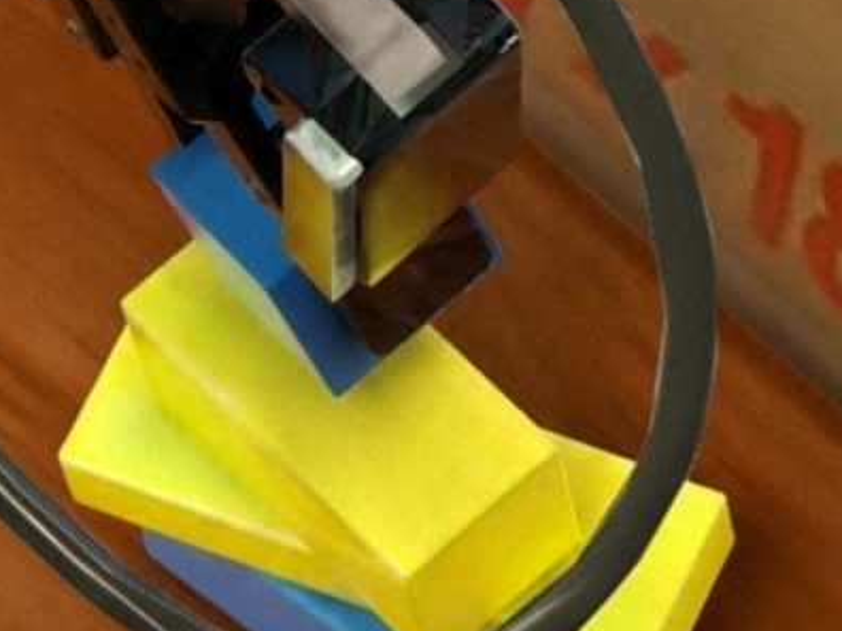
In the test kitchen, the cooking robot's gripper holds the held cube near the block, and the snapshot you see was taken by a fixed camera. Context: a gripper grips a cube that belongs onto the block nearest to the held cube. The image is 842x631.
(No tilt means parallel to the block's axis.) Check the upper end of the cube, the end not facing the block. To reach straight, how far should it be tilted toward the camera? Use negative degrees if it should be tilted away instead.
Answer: 7°
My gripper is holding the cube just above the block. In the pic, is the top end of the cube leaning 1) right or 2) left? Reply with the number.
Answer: 2
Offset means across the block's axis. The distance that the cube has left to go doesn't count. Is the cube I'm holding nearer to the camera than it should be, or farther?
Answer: It's farther than it should be.
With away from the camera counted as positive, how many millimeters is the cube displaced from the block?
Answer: 8 mm
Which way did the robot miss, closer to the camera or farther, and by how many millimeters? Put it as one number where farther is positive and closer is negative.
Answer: +8 mm
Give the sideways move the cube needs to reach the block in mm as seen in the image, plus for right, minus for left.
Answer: -7 mm
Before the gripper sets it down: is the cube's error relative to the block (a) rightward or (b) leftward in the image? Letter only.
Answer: a
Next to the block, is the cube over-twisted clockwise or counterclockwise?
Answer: clockwise
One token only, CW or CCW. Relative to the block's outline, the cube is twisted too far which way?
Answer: CW
